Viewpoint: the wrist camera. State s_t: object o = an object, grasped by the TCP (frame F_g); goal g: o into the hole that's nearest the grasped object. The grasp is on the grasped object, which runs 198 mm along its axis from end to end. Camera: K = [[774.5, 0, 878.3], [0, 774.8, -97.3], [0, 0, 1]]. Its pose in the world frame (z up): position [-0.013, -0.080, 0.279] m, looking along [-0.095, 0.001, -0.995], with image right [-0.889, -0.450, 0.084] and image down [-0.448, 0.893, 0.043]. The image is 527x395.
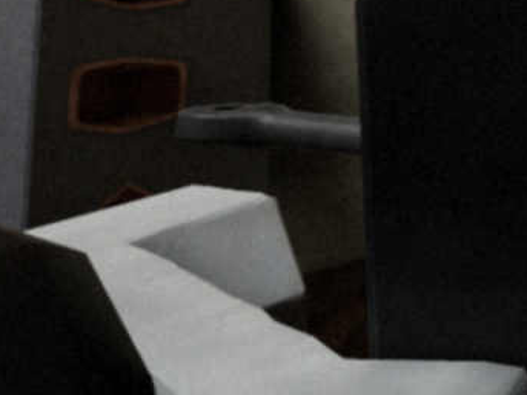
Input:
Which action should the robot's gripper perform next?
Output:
Tilt the object's rear end 8° up in the image and 13° away from the camera, pivoting on its leading end. Shift the object 6.8 mm up in the image and 3.4 mm towards the camera. Then push it straight in.
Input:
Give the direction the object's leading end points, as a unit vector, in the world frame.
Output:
[0.86, 0.44, -0.25]
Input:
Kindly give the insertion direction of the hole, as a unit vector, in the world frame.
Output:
[0.85, 0.53, 0.00]
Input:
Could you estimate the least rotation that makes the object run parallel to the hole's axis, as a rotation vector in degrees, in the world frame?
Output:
[8, -12, 5]
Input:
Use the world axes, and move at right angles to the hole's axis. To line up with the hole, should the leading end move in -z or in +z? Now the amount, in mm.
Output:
+z, 1.9 mm
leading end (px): (198, 119)
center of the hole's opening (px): (132, 94)
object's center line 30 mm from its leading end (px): (319, 127)
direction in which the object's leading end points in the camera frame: [-0.99, -0.01, 0.17]
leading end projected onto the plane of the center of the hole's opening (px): (144, 125)
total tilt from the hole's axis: 15°
